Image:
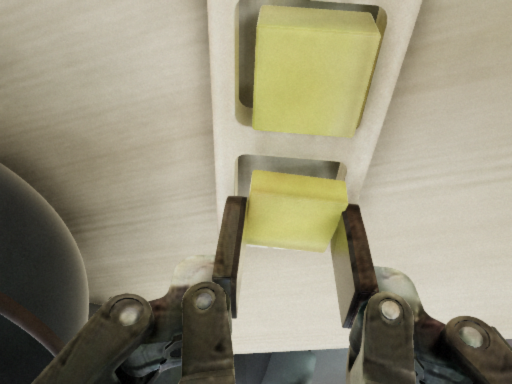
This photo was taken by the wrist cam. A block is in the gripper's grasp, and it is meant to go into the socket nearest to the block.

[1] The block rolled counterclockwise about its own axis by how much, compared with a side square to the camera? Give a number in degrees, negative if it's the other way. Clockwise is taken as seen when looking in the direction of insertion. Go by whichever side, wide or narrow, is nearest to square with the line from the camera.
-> -10
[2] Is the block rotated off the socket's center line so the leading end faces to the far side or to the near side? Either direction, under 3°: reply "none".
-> Near side
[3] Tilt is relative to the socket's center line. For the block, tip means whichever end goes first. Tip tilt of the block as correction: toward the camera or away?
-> As correction, the tip should be tilted 7° away from the camera.
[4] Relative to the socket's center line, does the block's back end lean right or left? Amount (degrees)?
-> 0°
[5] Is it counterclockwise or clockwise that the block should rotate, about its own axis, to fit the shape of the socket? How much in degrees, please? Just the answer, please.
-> Counterclockwise, 4°
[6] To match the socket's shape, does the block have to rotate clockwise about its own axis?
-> No
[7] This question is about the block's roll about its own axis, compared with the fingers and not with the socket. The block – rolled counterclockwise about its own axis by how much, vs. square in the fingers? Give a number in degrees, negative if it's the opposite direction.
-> -6
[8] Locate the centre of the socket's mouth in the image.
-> [286, 198]
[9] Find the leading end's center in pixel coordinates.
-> [291, 202]
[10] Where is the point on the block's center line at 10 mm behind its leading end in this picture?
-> [291, 224]
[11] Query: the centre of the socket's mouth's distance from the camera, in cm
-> 14.4 cm
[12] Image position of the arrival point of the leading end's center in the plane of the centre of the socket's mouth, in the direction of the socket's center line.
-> [291, 198]
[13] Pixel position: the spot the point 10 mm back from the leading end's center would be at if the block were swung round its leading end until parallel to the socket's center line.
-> [291, 222]
